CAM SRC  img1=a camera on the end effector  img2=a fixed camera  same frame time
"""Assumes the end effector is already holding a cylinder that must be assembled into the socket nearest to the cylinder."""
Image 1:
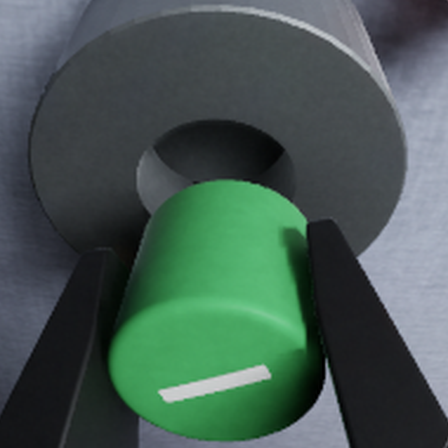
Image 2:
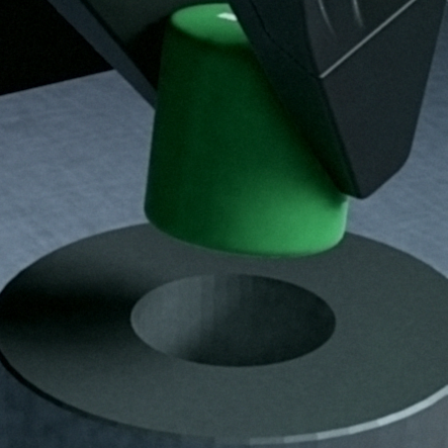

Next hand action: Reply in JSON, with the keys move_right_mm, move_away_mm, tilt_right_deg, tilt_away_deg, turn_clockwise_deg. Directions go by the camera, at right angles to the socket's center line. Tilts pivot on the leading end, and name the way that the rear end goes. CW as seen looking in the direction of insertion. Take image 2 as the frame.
{"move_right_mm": -1.0, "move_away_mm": 2.5, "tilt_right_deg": -6, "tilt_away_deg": -8, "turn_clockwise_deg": 0}
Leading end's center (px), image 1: [229, 250]
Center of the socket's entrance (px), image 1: [216, 185]
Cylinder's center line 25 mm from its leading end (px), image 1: [216, 360]
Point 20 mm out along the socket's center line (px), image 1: [212, 265]
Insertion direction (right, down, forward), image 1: [0.03, -0.49, 0.87]
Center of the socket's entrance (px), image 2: [233, 318]
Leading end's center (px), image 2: [242, 227]
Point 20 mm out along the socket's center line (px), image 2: [236, 193]
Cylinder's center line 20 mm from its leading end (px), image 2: [259, 91]
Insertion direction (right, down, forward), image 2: [0.03, 0.90, 0.44]
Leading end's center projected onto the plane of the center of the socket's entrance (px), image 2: [239, 326]
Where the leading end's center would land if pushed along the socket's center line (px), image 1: [230, 188]
